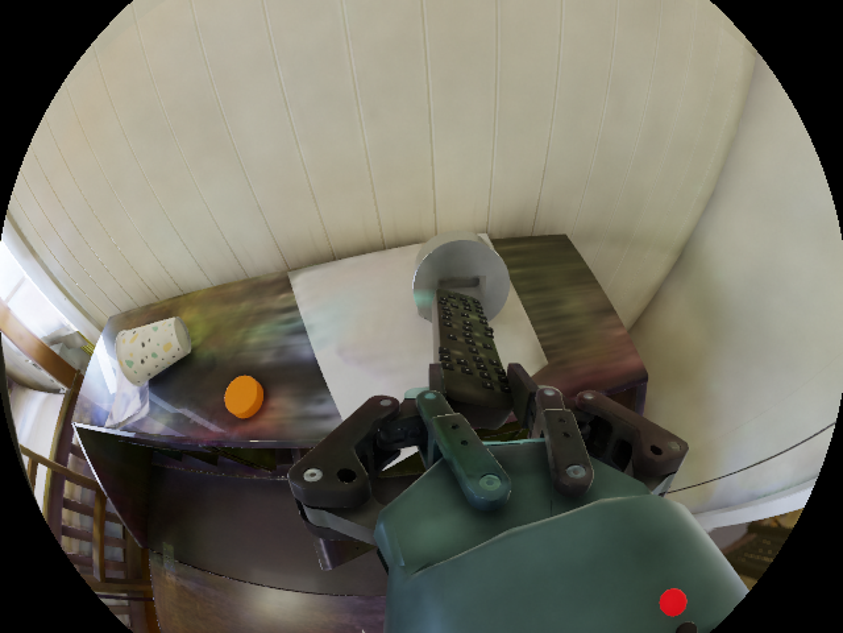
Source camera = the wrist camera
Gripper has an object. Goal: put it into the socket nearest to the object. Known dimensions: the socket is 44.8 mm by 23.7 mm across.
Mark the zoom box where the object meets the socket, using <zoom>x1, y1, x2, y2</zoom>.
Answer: <zoom>380, 240, 540, 400</zoom>
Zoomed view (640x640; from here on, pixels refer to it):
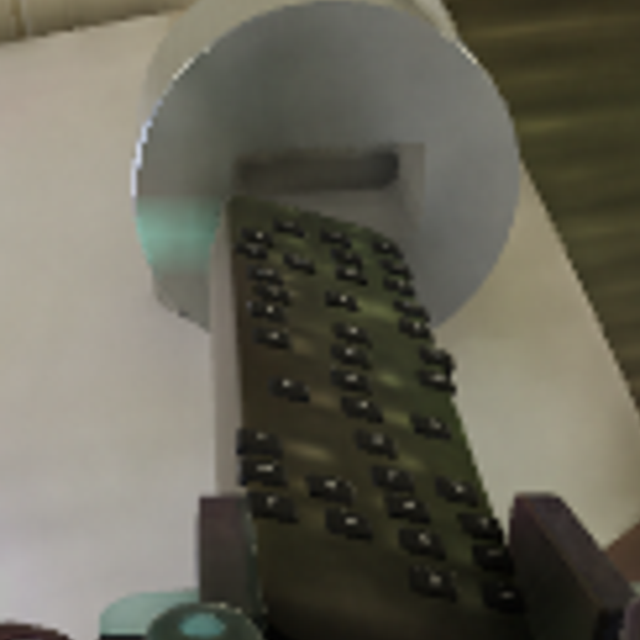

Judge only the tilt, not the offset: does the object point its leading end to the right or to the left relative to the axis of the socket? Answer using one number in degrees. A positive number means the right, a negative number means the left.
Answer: 1

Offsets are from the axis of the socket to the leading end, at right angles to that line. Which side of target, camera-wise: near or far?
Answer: Far.

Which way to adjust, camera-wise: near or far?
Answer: Near.

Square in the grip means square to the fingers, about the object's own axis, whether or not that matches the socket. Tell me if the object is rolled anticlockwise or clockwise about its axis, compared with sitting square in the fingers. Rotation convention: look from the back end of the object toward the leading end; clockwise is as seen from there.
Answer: Clockwise

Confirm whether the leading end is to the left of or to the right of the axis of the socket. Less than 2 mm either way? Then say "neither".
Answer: Left

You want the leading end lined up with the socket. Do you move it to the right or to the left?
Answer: Right

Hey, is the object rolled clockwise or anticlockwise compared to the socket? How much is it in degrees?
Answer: 19 deg clockwise
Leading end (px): (299, 243)
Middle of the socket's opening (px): (330, 195)
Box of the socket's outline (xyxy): [232, 143, 425, 246]
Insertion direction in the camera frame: [-0.01, -0.47, 0.88]
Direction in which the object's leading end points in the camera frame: [0.02, -0.46, 0.89]

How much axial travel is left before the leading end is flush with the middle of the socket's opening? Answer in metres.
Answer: Hard to tell from this far: roughly 0.0000 to 0.0190 m. A closer look would settle it.
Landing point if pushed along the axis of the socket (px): (296, 233)
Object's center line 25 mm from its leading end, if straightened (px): (311, 294)
